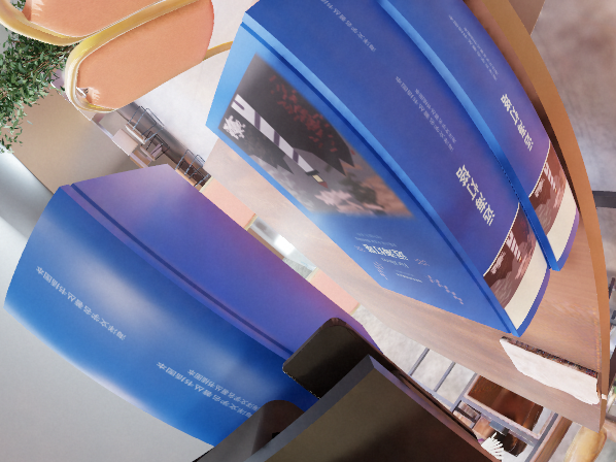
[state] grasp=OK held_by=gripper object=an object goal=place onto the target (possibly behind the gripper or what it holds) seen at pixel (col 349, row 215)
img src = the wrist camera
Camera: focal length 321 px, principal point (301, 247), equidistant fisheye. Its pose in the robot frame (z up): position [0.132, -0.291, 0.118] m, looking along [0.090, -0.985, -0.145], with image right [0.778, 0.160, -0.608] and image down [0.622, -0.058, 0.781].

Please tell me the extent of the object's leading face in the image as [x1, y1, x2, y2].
[58, 163, 455, 451]
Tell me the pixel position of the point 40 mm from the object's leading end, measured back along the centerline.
(246, 344)
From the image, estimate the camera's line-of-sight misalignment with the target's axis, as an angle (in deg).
72°
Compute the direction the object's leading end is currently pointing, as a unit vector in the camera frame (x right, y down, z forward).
[0.67, -0.74, -0.08]
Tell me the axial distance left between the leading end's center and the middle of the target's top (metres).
0.0589 m
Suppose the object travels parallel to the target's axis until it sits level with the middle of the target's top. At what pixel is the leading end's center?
(354, 214)
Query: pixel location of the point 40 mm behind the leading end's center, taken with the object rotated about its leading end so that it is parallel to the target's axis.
(248, 352)
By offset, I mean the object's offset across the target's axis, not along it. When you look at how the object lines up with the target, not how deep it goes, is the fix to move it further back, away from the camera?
Yes
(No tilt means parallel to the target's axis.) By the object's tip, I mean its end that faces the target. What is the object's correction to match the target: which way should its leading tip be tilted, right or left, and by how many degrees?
Left, 5 degrees
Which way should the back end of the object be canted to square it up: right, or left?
It should be canted right.
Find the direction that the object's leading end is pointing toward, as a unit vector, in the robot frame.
[0.06, 0.23, -0.97]
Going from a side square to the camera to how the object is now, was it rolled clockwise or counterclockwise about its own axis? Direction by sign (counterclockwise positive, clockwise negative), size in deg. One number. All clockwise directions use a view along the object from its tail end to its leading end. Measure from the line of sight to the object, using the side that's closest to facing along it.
-25
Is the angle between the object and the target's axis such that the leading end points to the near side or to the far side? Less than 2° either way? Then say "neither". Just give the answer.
near side
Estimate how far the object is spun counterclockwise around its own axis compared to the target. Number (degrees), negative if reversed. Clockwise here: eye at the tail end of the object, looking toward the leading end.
0
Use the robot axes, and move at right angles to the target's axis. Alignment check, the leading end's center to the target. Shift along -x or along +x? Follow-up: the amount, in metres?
-x, 0.0008 m
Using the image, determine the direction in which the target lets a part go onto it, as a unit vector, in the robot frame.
[0.00, 0.00, -1.00]
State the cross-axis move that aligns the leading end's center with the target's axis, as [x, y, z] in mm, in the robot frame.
[-0.8, -7.2, 0.0]
